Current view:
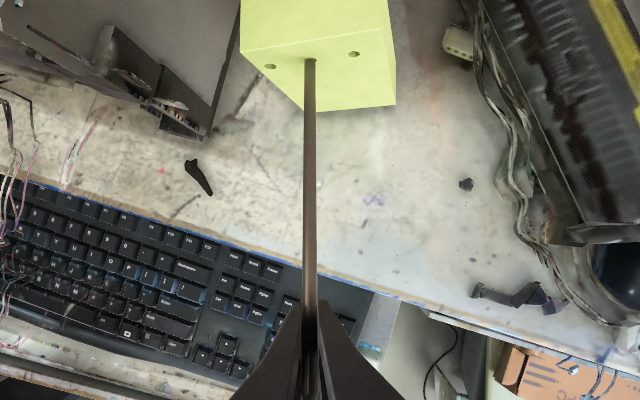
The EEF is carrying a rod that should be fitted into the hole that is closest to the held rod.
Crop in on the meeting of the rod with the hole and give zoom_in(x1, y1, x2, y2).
zoom_in(260, 40, 360, 140)
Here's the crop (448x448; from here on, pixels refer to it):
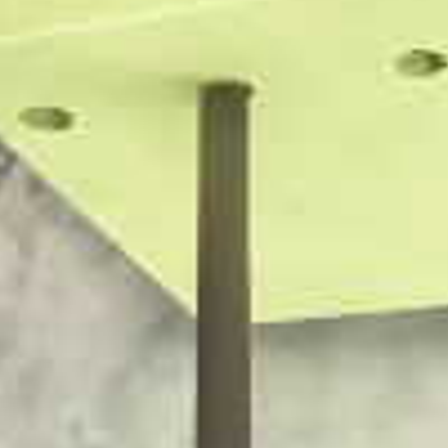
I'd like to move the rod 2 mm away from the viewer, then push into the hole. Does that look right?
No. Swing the rod's rear end 18° away from the viewer, pivoting on its leading end. Then make that move, and slide it straight in.
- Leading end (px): [223, 103]
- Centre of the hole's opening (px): [226, 92]
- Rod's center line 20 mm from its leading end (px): [223, 254]
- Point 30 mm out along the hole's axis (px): [223, 362]
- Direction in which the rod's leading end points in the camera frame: [-0.01, -0.94, 0.35]
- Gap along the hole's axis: 2 mm
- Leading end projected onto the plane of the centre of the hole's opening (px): [223, 84]
